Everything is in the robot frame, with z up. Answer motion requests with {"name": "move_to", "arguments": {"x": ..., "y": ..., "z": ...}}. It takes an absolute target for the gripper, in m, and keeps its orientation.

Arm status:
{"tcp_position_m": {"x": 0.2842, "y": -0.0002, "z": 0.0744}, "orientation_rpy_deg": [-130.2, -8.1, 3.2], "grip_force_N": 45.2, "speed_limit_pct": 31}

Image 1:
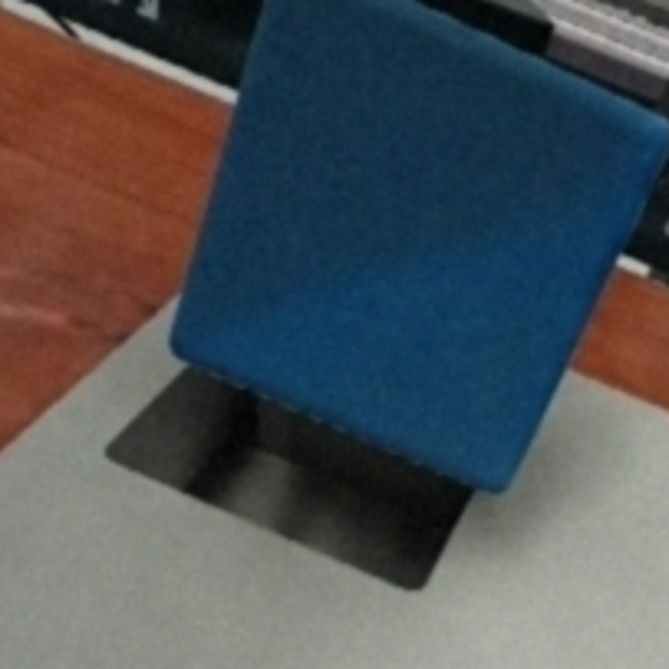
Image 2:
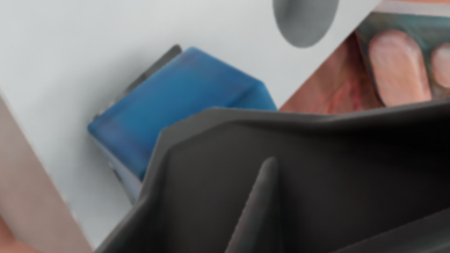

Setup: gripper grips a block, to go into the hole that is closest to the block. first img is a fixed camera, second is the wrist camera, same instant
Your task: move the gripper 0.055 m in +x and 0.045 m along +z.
{"name": "move_to", "arguments": {"x": 0.3392, "y": -0.0002, "z": 0.1194}}

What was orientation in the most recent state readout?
[-130.2, -8.1, 3.2]

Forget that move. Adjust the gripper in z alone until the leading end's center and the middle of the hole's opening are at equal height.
{"name": "move_to", "arguments": {"x": 0.2842, "y": -0.0002, "z": 0.0685}}
